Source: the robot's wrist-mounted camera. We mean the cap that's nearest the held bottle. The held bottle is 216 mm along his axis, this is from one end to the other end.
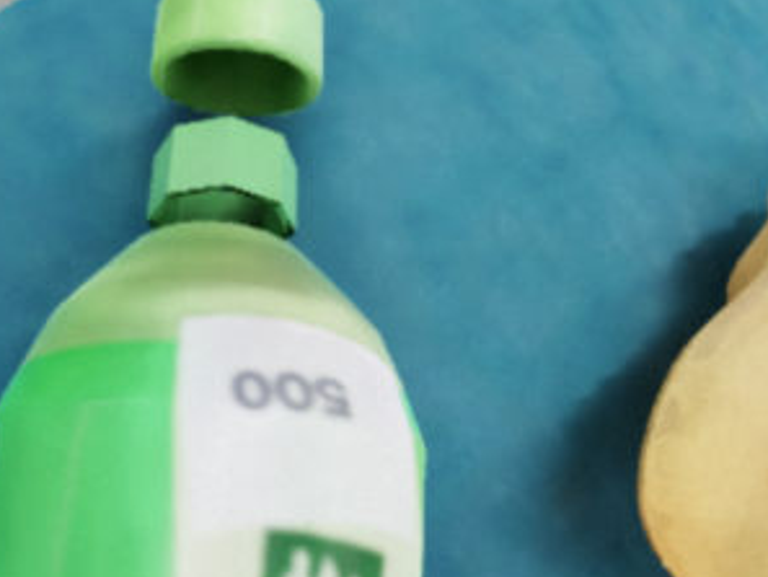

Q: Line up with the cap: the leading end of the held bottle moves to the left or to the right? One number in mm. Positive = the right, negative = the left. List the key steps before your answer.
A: Leading end at (225, 159), cap at (235, 84)
Gap along the axis ≈ 13.1 mm
Pushed straight in, it lands at (231, 97)
Its miss has a component of 3.2 px to the left
Scale that way ≈ 5.5 px/mm
Offset = 3.2 / 5.5 = 0.6 mm
Answer: 0.6
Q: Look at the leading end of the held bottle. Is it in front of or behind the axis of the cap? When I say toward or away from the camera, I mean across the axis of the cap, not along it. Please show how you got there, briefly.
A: Leading end at (225, 159), cap at (235, 84)
Gap along the axis ≈ 13.1 mm
Pushed straight in, it lands at (231, 97)
Its miss has a component of 13.4 px away from the viewer
Scale that way ≈ 2.36 px/mm
Offset = 13.4 / 2.36 = 5.7 mm
Answer: behind
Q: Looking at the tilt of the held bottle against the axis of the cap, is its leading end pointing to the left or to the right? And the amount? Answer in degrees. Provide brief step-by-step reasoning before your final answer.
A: Leading end at (225, 159)
50 mm back along its center line: (206, 428)
If it were straight, that would be at (200, 432)
The difference has a component of 5.5 px to the right
At about 6.03 px/mm, that's 5.5 / 6.03 = 0.9 mm
Its back end leans asin(0.9 / 50) = 1° that way, so its leading end points to the left
Answer: 1° left
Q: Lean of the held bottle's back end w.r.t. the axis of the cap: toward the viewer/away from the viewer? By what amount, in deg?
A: 15° toward
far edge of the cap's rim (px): (232, 114)
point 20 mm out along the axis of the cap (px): (226, 185)
